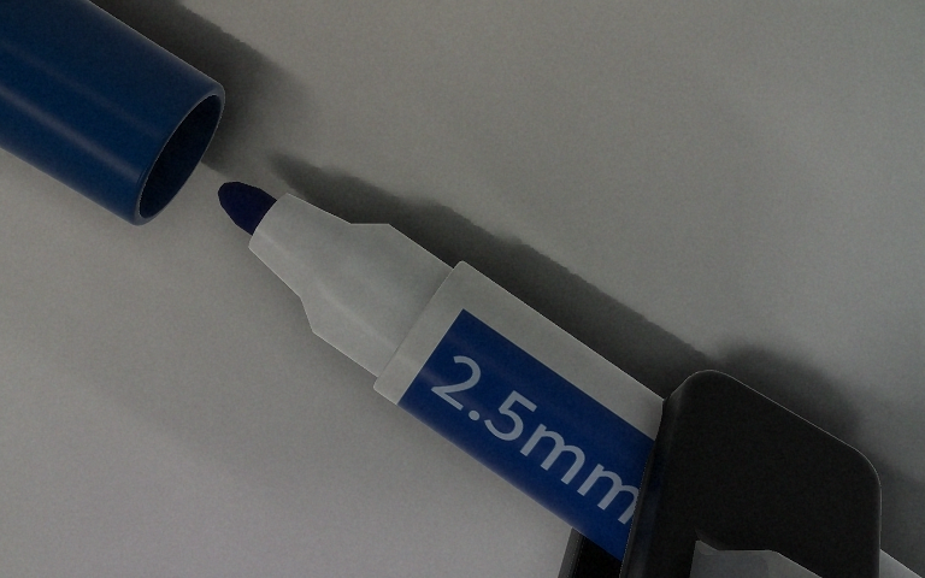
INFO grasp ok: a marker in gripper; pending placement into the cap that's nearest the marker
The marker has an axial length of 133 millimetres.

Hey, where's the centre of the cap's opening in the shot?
(181, 157)

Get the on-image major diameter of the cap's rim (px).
141

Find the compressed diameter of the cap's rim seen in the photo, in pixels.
36

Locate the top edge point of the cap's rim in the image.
(218, 97)

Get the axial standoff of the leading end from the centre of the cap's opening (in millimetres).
4

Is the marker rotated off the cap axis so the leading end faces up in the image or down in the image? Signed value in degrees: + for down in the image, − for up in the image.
-3

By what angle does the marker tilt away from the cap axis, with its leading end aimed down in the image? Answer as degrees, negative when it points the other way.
-3

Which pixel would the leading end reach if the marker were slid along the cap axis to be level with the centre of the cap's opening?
(184, 165)

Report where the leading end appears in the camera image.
(220, 187)

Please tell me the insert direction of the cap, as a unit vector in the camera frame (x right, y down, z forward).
[-0.85, -0.52, -0.03]

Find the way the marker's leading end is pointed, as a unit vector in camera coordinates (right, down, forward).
[-0.82, -0.57, 0.02]

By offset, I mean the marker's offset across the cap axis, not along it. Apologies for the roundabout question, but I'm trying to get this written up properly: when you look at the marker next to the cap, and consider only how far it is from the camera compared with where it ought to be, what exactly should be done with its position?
Move it closer to the camera

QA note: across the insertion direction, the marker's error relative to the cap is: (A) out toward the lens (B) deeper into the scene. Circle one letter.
B

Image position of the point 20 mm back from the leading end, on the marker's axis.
(384, 300)

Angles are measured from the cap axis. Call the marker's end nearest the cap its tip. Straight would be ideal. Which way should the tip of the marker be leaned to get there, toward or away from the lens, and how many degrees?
Toward the lens, 2°

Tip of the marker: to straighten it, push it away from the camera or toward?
Toward
